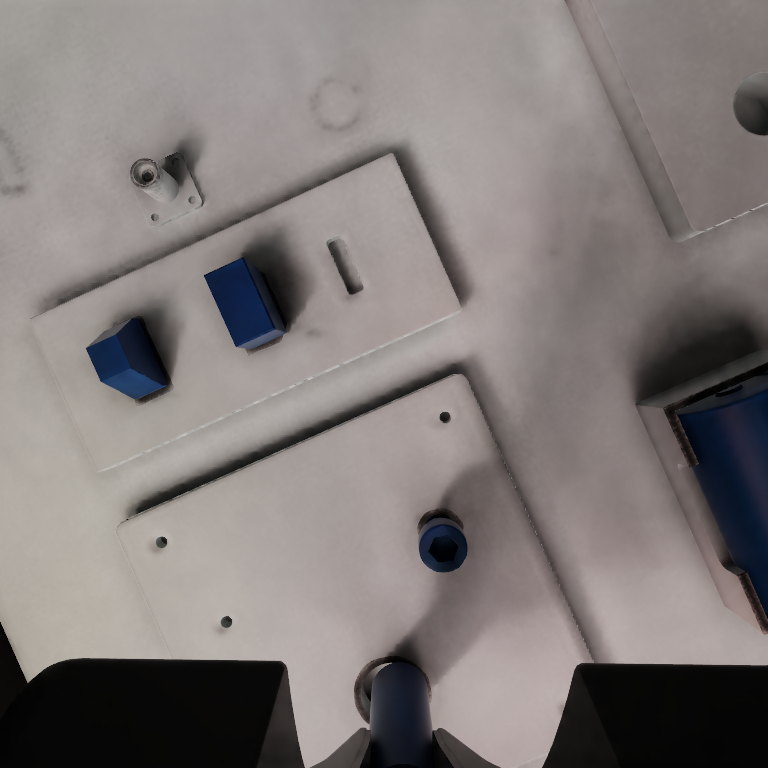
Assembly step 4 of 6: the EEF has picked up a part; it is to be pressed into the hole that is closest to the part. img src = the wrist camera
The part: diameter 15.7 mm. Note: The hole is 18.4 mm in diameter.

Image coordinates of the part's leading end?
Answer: (399, 689)
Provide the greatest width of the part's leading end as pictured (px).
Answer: 56
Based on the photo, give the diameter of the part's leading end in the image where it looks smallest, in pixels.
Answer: 55
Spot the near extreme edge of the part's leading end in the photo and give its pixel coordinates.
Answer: (399, 661)
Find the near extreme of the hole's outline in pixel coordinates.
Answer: (393, 662)
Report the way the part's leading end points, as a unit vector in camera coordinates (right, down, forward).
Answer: [0.01, 0.01, 1.00]
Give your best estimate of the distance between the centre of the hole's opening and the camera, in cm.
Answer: 20.2 cm
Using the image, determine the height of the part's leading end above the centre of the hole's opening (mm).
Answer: 4.5
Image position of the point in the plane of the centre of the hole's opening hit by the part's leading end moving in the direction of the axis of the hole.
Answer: (399, 681)
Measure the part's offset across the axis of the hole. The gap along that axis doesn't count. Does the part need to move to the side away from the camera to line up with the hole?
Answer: Yes
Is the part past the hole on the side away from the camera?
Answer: No
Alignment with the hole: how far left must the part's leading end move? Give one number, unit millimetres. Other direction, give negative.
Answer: +1.9
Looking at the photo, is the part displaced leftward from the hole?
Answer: No
